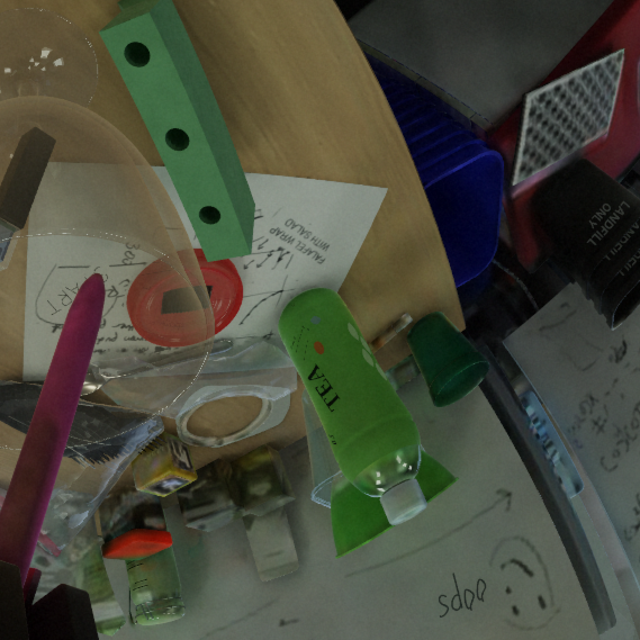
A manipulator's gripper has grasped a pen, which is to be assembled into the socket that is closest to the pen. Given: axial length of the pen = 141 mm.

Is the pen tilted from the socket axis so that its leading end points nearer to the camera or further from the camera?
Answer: nearer
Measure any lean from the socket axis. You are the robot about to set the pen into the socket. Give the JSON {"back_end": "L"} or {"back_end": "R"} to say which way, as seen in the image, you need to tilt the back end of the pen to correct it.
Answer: {"back_end": "L"}
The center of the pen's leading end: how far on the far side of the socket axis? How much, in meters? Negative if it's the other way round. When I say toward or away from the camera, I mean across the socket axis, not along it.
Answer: -0.0021
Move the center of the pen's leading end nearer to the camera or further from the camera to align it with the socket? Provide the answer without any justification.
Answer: further
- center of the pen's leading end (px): (98, 274)
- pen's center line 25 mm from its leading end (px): (78, 339)
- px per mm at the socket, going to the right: 2.2
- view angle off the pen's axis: 48°
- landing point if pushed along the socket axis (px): (160, 128)
